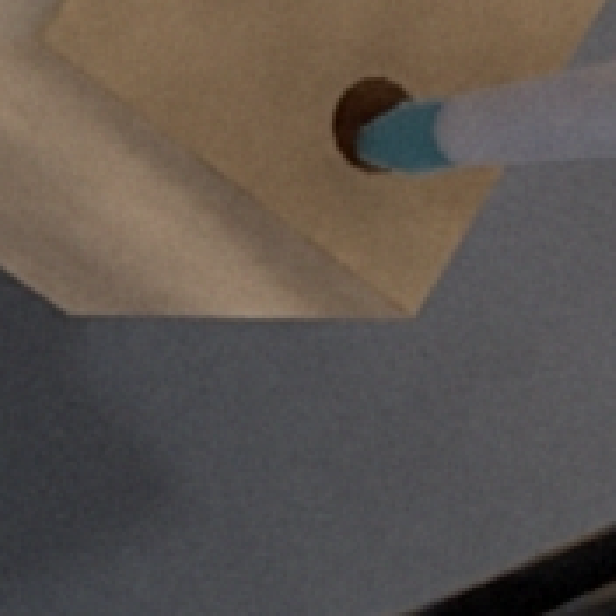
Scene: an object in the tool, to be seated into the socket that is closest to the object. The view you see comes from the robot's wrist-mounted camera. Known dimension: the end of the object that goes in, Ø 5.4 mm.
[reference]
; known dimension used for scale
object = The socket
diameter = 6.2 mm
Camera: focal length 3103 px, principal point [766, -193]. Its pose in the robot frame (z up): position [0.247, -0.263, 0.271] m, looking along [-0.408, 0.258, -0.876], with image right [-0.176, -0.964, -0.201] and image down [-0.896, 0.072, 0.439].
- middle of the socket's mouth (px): [376, 124]
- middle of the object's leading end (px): [367, 144]
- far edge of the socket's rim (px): [420, 120]
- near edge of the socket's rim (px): [331, 129]
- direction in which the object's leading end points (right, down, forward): [-0.59, 0.16, 0.79]
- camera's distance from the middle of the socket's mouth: 20.0 cm
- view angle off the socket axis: 26°

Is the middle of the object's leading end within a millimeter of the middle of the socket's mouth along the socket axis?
no
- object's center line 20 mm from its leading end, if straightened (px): [519, 130]
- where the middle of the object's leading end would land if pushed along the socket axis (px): [346, 146]
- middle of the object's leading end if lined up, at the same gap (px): [397, 122]

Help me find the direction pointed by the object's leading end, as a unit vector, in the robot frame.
[-0.36, 0.78, -0.51]

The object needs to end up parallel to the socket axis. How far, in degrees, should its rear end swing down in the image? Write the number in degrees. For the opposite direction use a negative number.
1

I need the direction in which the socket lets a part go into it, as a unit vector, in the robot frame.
[-0.36, 0.74, -0.56]

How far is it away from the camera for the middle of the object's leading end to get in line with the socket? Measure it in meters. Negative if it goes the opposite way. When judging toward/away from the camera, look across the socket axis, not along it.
0.0022

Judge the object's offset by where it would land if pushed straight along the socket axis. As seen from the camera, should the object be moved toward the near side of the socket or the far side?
far

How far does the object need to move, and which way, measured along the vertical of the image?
1.2 mm toward the top

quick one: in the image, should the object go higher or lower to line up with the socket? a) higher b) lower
a

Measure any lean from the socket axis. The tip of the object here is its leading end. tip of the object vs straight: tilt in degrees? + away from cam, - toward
-4°

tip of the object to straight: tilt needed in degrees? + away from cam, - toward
+4°

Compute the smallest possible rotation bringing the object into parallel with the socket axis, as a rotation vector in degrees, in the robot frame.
[-4, -1, 1]
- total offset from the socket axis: 0.0025 m
